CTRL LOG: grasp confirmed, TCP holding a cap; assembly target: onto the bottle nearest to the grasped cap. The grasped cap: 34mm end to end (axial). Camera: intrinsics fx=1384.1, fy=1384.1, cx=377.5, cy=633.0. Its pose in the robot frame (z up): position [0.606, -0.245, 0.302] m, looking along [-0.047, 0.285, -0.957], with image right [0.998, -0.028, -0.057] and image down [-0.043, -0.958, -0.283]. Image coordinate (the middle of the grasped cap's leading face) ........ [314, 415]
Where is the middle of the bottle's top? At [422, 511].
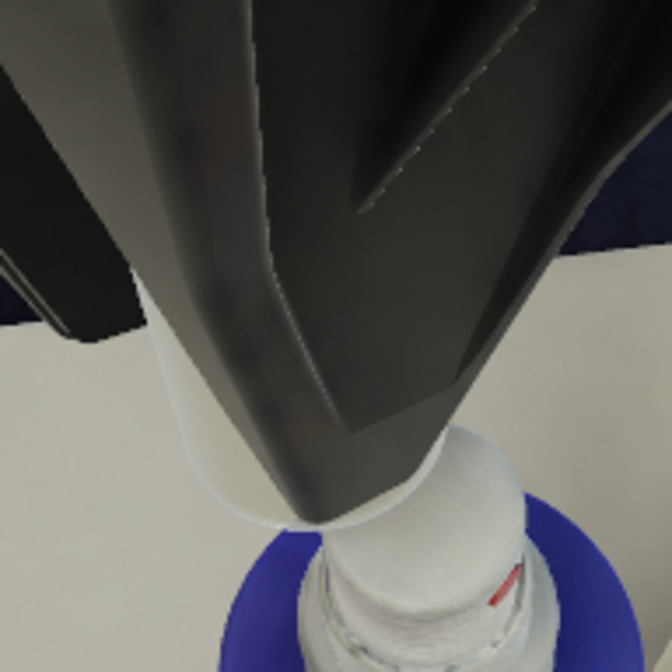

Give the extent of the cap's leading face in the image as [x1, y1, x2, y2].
[182, 307, 448, 532]

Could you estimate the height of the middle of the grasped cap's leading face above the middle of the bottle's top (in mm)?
2.7 mm

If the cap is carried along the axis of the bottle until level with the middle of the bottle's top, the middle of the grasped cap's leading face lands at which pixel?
[317, 428]

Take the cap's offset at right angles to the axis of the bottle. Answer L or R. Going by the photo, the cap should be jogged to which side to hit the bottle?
R

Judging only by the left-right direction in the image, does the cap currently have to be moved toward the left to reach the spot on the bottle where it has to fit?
No

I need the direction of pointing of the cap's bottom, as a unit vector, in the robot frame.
[-0.02, -0.14, -0.99]

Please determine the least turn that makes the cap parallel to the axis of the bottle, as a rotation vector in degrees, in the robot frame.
[8, -1, 0]

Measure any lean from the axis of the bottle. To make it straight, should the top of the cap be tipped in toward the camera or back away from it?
It should be tipped 8 degrees in toward the camera.

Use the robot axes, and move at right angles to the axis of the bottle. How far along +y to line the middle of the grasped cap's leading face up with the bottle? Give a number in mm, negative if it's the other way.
-8.0

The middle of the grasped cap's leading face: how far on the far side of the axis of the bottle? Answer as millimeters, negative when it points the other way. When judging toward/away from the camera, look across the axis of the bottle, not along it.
9.0
